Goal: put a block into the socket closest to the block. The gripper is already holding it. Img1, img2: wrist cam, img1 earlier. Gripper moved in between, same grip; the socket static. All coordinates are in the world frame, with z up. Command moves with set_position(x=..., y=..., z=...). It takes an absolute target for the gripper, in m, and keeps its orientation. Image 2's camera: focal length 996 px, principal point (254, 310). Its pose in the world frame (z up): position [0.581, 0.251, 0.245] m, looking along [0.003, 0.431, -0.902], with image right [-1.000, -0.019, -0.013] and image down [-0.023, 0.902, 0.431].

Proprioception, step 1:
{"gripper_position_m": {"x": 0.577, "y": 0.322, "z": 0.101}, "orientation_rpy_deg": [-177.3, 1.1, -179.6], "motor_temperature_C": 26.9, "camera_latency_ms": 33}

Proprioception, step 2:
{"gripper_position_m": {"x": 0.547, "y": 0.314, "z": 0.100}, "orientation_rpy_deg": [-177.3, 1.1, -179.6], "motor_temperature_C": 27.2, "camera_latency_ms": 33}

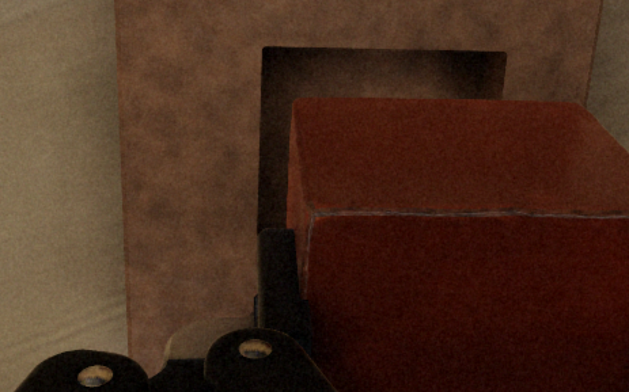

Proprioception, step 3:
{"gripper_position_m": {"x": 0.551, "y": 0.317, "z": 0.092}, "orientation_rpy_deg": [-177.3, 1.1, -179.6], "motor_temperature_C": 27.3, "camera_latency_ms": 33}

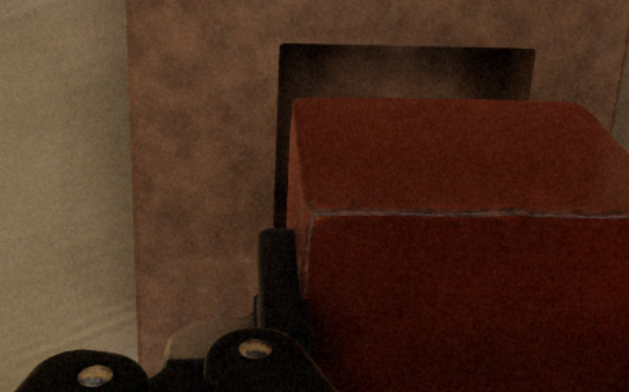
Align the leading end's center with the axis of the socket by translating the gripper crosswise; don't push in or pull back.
set_position(x=0.552, y=0.315, z=0.092)
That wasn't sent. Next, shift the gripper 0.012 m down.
set_position(x=0.551, y=0.317, z=0.080)
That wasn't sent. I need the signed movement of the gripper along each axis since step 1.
{"x": -0.026, "y": -0.005, "z": -0.009}
